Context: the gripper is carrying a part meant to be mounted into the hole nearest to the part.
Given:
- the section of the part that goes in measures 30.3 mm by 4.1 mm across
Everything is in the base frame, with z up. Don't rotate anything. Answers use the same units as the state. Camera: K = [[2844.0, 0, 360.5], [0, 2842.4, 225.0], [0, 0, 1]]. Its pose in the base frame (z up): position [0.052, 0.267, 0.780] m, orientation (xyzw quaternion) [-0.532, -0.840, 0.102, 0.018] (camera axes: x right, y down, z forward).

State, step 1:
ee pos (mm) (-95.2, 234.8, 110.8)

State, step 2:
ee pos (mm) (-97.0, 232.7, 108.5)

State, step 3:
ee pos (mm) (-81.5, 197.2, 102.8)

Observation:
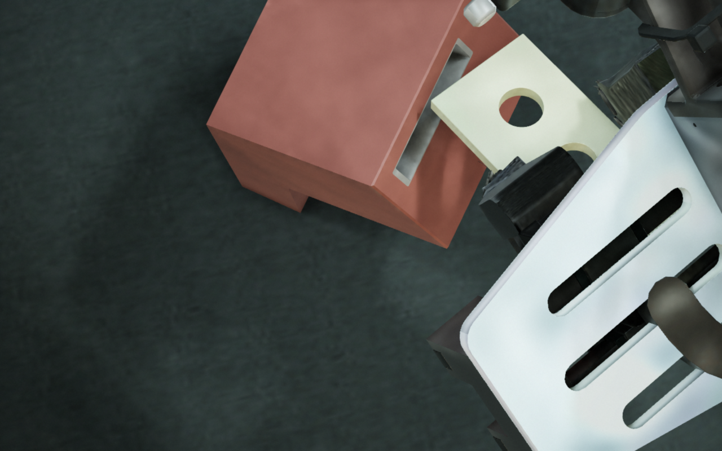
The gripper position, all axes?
(-81.5, 197.2, 102.8)

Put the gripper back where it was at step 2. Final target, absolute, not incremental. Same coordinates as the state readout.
(-97.0, 232.7, 108.5)

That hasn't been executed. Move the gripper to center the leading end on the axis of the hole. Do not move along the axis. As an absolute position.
(-68.7, 198.7, 99.1)

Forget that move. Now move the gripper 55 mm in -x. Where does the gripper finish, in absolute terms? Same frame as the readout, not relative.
(-136.5, 197.2, 102.8)
